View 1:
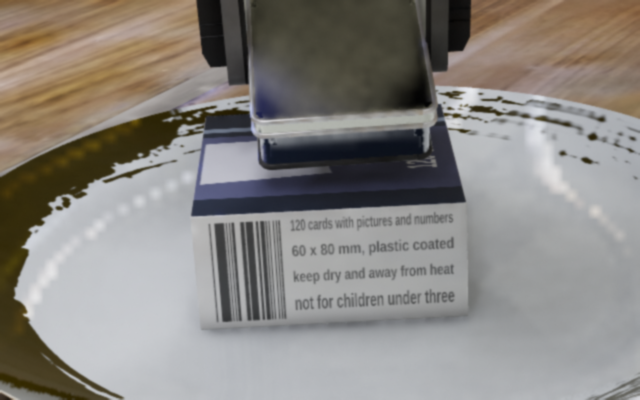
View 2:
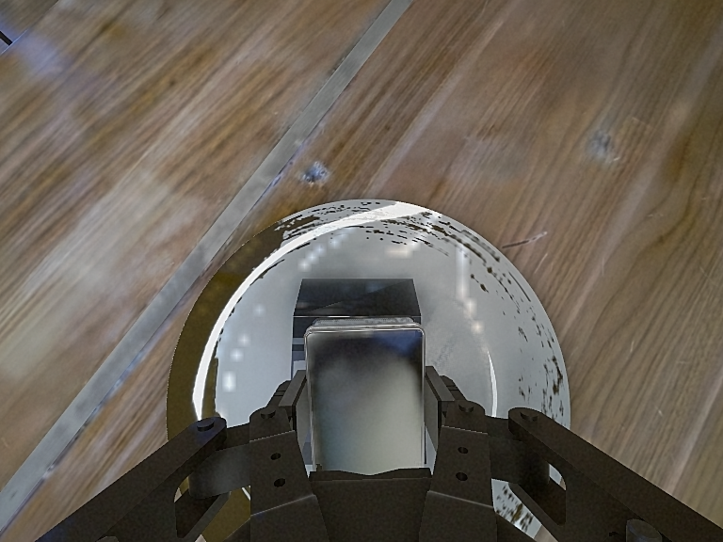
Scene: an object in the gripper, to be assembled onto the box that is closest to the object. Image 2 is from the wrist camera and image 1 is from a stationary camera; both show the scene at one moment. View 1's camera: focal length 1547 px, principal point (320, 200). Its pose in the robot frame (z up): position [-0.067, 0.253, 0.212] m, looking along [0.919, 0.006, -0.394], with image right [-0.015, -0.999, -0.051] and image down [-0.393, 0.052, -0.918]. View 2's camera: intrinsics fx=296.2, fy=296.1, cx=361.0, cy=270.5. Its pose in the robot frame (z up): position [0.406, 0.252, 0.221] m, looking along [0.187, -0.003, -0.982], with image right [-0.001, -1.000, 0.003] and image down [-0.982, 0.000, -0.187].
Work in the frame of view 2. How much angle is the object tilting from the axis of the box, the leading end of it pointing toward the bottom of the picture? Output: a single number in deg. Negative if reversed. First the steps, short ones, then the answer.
Leading end at (365, 383)
20 mm back along its center line: (366, 408)
If it were straight, that would be at (366, 391)
The difference has a component of 17.4 px toward the bottom of the picture
At about 2.37 px/mm, that's 17.4 / 2.37 = 7.3 mm
Its rear end leans asin(7.3 / 20) = 21° that way, so its leading end points toward the top of the picture
=> -21

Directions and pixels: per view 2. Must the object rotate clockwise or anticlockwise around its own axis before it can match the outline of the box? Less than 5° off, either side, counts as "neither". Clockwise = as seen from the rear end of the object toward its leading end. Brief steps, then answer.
Across its leading end, its midline runs from (316, 385) to (414, 381)
Matched to the box, that would run from (316, 383) to (414, 383)
So it's rolled about 2° anticlockwise
=> neither

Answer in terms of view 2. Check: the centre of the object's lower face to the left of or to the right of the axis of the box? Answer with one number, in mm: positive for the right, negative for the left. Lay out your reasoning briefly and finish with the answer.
Leading end at (365, 383), box at (356, 386)
Gap along the axis ≈ 20.9 mm
Pushed straight on, it lands at (365, 376)
Its miss has a component of 8.1 px to the right
Scale that way ≈ 1.72 px/mm
Offset = 8.1 / 1.72 = 4.7 mm
=> 4.7

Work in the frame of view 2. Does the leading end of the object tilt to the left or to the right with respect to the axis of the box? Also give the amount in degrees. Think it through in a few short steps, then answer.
Leading end at (365, 383)
20 mm back along its center line: (366, 408)
If it were straight, that would be at (366, 391)
The difference has a component of 0.3 px to the right
At about 2.23 px/mm, that's 0.3 / 2.23 = 0.1 mm
Its rear end leans asin(0.1 / 20) = 0° that way
=> 0°

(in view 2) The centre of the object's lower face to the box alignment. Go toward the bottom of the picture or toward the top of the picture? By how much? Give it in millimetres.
down, 5.3 mm

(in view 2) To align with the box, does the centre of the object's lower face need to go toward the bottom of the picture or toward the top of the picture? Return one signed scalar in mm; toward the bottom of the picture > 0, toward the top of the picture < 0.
5.3
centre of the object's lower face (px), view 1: (337, 83)
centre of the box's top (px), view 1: (325, 154)
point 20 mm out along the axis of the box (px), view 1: (322, 92)
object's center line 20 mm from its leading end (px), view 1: (335, 31)
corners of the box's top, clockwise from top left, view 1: (204, 114), (442, 102), (468, 202), (188, 216)
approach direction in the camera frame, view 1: [0.05, 0.92, 0.39]
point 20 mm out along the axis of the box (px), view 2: (356, 393)
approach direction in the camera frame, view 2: [0.00, 0.19, 0.98]
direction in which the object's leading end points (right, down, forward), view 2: [-0.01, -0.19, 0.98]
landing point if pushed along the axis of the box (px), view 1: (340, 147)

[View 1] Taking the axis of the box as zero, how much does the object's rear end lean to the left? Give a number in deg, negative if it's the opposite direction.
0
